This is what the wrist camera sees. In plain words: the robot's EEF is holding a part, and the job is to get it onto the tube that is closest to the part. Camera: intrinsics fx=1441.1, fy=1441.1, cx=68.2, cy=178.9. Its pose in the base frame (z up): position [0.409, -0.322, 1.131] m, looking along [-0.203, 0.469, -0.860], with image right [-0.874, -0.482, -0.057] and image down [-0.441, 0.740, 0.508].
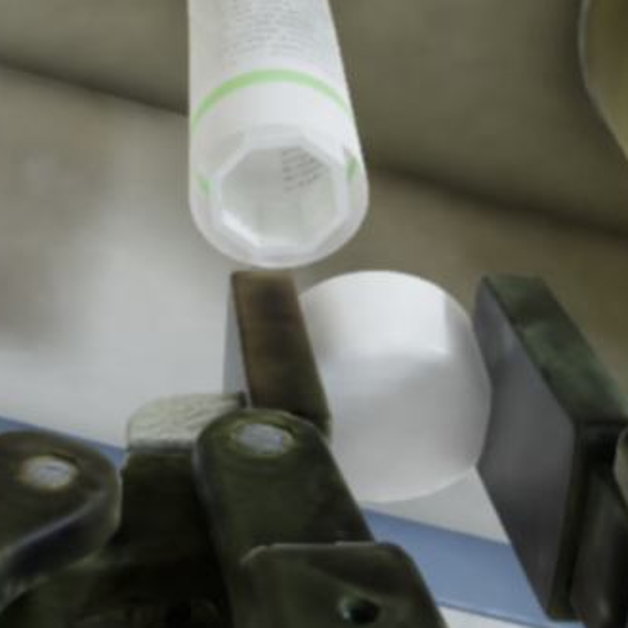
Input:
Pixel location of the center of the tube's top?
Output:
(278, 197)

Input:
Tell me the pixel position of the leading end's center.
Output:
(371, 353)

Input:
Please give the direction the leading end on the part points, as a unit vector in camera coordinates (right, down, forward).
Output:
[0.05, -0.49, 0.87]

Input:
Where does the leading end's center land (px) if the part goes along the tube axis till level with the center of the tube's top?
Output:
(346, 232)

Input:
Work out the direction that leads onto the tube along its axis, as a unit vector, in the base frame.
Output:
[0.00, 0.00, -1.00]

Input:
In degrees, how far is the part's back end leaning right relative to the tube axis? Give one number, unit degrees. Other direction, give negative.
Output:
1

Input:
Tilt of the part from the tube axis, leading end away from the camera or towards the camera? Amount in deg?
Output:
Away, 1°

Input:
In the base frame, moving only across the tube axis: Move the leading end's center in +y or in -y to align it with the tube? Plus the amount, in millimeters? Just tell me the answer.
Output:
+y, 0.1 mm

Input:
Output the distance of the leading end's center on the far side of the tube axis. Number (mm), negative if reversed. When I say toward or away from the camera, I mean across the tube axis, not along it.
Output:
7.2

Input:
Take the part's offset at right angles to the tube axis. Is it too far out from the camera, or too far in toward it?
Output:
Too far out from the camera, 7.2 mm.

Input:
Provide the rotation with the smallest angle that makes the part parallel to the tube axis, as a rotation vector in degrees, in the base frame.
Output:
[-1, 0, 0]

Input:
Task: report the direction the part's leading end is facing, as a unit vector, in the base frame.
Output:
[0.00, 0.02, -1.00]
